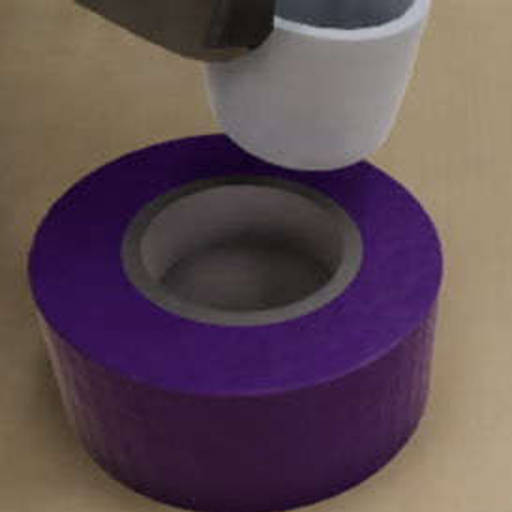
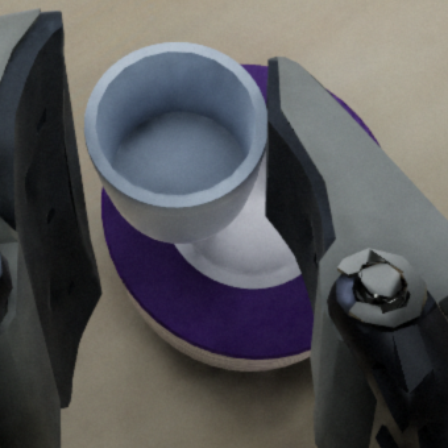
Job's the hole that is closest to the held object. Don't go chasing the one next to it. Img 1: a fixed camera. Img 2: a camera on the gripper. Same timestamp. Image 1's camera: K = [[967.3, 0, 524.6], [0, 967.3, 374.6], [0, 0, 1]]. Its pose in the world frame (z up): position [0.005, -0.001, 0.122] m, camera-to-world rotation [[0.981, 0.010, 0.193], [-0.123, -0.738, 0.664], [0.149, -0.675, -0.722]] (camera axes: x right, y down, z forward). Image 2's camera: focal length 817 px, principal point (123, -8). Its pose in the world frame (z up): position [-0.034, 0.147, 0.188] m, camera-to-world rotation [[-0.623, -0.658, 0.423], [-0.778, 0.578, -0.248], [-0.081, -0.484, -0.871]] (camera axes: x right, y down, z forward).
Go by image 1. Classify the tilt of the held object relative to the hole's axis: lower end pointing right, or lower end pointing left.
left
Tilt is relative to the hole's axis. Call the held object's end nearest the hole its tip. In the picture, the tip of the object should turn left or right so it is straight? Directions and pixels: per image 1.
right
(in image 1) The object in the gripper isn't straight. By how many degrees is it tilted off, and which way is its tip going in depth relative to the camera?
4.9°, tip away from the camera
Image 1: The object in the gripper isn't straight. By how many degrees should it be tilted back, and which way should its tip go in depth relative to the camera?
4.9°, tip toward the camera
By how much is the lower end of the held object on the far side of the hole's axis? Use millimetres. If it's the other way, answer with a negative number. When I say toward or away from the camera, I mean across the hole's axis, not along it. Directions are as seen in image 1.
+10
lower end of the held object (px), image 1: (301, 116)
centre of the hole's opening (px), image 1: (245, 244)
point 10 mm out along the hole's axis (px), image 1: (240, 188)
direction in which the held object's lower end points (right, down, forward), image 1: [-0.26, 0.61, 0.75]
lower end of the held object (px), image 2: (179, 178)
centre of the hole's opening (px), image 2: (247, 198)
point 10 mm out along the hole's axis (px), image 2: (250, 184)
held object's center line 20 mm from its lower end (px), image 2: (175, 127)
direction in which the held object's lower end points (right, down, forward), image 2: [0.09, 0.59, 0.80]
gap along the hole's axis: 16 mm
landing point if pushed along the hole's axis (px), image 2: (181, 200)
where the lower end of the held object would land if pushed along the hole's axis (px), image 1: (303, 203)
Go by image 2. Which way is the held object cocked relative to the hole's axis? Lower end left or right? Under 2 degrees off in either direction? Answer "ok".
ok
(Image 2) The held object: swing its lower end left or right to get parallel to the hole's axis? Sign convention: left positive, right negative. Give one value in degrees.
+0.3
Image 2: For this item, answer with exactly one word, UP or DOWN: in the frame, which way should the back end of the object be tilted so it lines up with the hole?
DOWN
